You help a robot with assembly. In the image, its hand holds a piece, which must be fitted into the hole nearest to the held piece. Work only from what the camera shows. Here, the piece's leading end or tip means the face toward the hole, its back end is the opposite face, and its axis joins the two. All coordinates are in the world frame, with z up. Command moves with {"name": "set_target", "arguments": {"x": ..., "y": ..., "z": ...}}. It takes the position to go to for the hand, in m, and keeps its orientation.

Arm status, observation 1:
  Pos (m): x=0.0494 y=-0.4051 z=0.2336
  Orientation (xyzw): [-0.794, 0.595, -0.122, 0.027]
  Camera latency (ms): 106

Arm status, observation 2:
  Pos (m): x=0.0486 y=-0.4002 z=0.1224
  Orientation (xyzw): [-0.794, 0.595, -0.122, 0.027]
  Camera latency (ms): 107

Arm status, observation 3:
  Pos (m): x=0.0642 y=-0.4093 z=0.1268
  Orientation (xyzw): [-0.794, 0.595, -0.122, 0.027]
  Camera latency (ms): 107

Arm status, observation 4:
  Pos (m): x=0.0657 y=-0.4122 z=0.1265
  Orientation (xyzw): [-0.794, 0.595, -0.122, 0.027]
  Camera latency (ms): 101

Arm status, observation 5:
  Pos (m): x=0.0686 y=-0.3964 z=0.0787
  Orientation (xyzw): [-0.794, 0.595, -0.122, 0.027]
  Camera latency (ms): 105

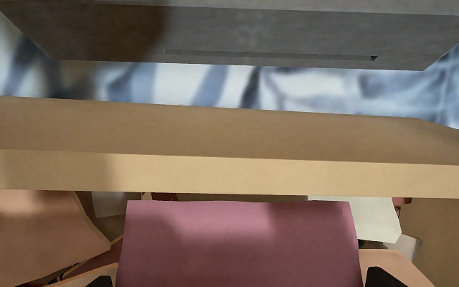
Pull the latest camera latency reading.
105 ms
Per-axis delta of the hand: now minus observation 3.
x=0.0044 y=0.0129 z=-0.0481
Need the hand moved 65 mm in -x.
{"name": "set_target", "arguments": {"x": 0.0036, "y": -0.3964, "z": 0.0787}}
